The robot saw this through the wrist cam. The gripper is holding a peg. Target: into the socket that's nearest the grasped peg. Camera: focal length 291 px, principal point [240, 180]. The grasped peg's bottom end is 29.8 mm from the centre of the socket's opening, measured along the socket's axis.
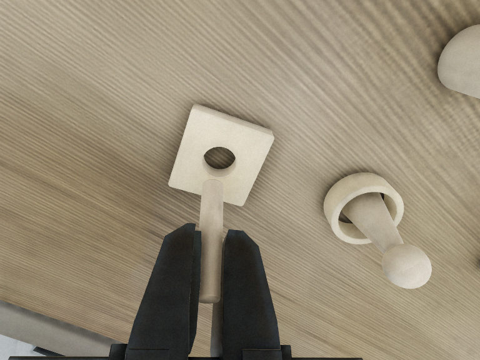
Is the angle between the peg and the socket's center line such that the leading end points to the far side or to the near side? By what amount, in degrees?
24° to the near side

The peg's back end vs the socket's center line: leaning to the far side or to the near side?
Far side

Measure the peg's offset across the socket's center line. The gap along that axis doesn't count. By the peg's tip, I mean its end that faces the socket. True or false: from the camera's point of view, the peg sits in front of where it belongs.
True

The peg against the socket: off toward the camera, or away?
toward the camera

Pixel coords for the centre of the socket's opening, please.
[219, 162]

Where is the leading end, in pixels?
[213, 184]

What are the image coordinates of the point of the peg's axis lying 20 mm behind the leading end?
[211, 227]

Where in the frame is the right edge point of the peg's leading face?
[223, 185]

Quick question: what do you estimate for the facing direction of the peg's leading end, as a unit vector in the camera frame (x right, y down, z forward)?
[-0.02, -0.80, 0.60]

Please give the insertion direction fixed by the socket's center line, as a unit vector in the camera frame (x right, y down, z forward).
[-0.04, -0.49, 0.87]

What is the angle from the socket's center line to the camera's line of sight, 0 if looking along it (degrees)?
26

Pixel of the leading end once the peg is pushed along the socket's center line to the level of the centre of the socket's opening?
[215, 155]

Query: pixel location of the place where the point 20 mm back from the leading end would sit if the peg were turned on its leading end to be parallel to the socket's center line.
[210, 212]
